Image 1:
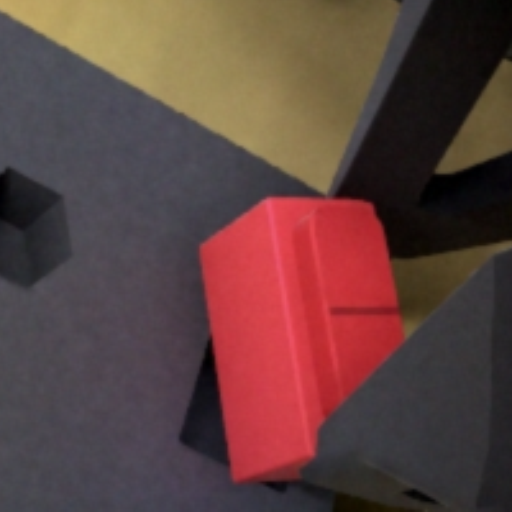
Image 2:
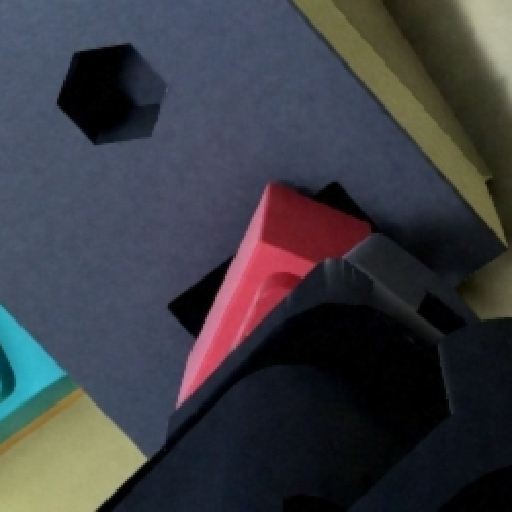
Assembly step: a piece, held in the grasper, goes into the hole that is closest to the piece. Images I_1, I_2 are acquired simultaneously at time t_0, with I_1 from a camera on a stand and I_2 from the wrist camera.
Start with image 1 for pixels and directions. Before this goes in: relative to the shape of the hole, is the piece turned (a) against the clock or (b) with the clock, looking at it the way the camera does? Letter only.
a
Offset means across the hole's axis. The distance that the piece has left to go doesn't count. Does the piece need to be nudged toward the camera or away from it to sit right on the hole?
Away from it
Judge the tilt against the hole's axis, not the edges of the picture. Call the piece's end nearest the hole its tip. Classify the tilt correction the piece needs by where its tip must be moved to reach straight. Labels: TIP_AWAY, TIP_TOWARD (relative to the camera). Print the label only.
TIP_TOWARD
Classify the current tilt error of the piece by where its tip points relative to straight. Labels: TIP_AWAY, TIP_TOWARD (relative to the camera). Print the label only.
TIP_AWAY
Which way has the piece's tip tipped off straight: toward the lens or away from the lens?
Away from the lens, by 2.6°.
